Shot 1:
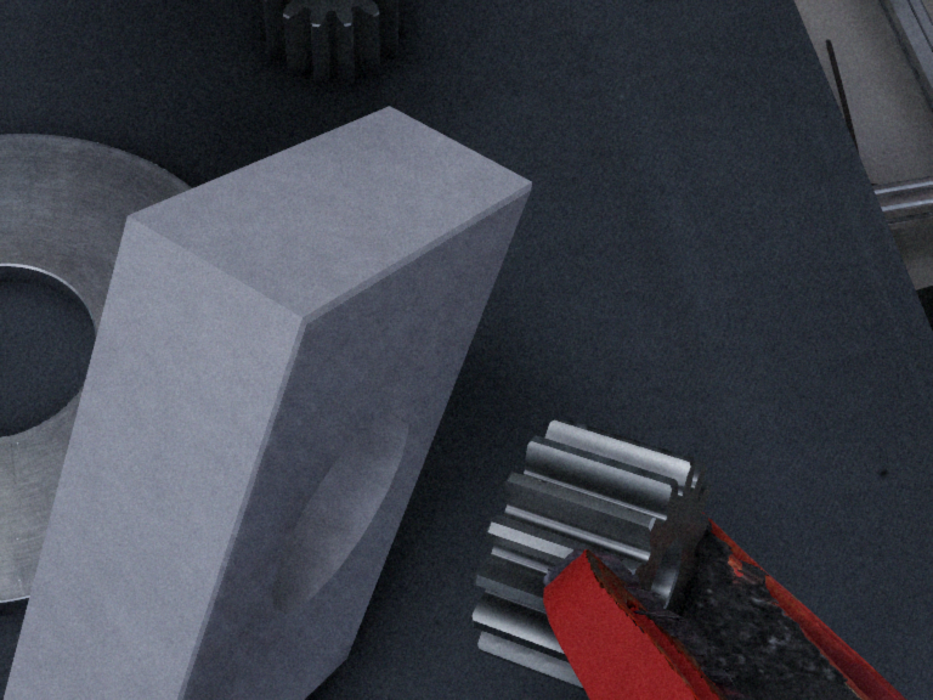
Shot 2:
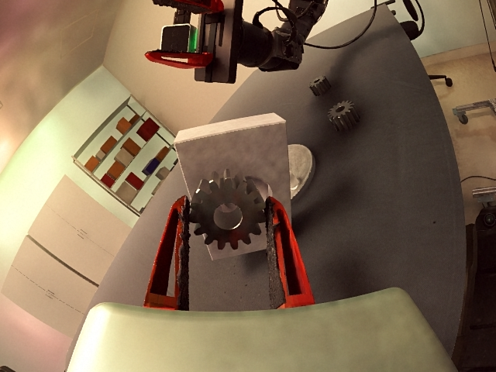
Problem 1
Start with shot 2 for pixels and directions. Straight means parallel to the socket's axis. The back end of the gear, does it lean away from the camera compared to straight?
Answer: No

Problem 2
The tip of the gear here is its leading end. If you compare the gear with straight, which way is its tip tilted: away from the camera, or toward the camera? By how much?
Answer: Away from the camera, 15 degrees

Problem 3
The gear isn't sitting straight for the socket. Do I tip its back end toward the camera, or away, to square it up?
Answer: Away

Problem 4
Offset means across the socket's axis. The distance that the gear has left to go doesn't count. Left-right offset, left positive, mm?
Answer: 14.4 mm

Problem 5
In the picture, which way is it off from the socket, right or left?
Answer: left

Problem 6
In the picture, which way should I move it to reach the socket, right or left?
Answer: right

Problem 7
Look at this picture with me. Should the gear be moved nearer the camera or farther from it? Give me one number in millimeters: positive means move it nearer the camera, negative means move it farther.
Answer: -28.2 mm
